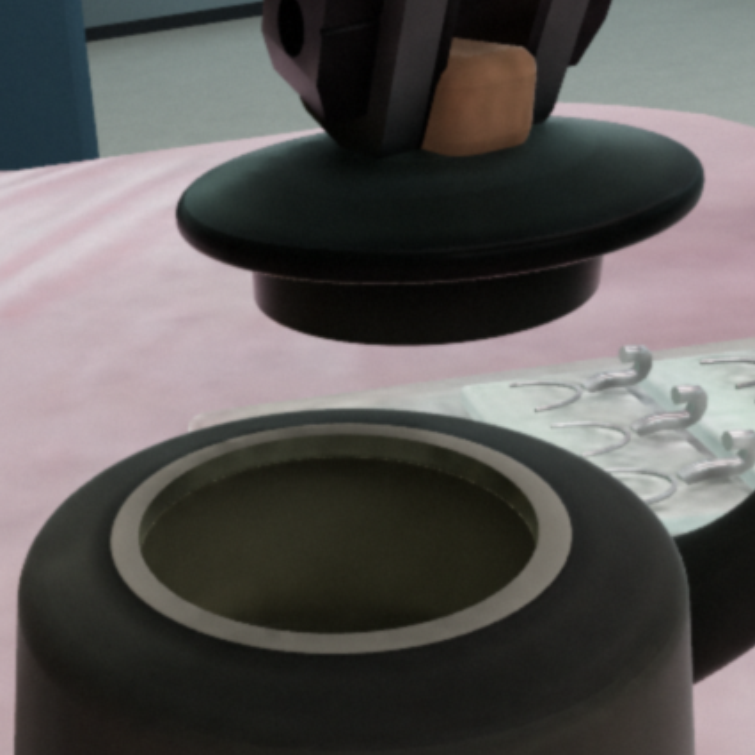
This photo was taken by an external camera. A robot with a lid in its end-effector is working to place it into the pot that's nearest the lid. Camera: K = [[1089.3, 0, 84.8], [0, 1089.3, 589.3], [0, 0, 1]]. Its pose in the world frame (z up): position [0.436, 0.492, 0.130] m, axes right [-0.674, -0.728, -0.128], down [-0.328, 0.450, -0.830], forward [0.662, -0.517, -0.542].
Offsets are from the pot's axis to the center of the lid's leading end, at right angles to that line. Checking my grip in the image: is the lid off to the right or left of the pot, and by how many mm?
Right, 10.6 mm
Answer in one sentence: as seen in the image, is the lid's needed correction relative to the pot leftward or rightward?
Its needed correction is leftward.
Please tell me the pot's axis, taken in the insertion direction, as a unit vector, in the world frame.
[0.00, 0.00, -1.00]
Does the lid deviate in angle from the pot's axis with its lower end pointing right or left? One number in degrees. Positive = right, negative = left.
0
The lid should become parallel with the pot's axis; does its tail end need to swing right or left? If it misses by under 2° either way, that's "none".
none
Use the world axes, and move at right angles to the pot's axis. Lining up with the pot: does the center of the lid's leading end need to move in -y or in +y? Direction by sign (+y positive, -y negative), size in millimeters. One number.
19.3
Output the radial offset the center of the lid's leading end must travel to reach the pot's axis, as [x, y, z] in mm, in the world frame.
[-0.3, 19.3, 0.0]
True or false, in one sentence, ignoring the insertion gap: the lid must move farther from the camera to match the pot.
False, it must not move farther from the camera.
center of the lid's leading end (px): (419, 282)
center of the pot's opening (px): (330, 518)
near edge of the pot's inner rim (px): (321, 633)
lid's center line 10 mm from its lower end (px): (422, 202)
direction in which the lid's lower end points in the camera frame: [0.13, 0.82, 0.55]
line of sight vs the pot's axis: 60°
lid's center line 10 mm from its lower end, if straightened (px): (422, 202)
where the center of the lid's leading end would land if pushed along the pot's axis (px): (412, 460)
